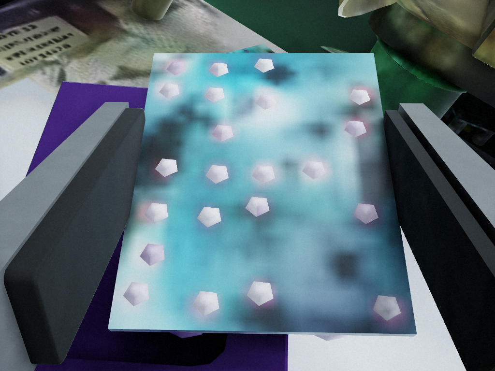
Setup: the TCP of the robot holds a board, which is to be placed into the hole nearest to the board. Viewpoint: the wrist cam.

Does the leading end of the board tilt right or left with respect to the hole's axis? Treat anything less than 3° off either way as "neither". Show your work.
Leading end at (260, 215)
10 mm back along its center line: (260, 190)
If it were straight, that would be at (263, 188)
The difference has a component of 3.7 px left
At about 5.62 px/mm, that's 3.7 / 5.62 = 0.7 mm
Its back end leans asin(0.7 / 10) = 4° that way, so its leading end points right
=> right

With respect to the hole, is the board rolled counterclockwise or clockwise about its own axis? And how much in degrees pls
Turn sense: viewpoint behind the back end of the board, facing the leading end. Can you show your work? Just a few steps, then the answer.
Across its leading end, its midline runs from (172, 213) to (349, 217)
Matched to the hole, that would run from (172, 210) to (349, 219)
So it's rolled about 2° counterclockwise
=> 2° counterclockwise

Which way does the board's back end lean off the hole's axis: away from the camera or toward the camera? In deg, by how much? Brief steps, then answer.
Leading end at (260, 215)
10 mm back along its center line: (260, 190)
If it were straight, that would be at (263, 188)
The difference has a component of 1.5 px toward the camera
At about 4.88 px/mm, that's 1.5 / 4.88 = 0.3 mm
Its back end leans asin(0.3 / 10) = 2° that way, so its leading end points away from the camera
=> 2° toward

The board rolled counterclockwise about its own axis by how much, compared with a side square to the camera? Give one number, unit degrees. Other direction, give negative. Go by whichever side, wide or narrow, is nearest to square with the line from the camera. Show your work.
Across its leading end, its midline runs from (172, 213) to (349, 217)
Square to the camera, that would run from (171, 214) to (349, 215)
So it's rolled about 1° clockwise
=> -1
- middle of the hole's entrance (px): (146, 235)
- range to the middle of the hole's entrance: 9.7 cm
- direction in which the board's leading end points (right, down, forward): [0.02, 0.50, 0.87]

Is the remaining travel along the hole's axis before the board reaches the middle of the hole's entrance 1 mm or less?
no
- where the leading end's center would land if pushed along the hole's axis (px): (258, 229)
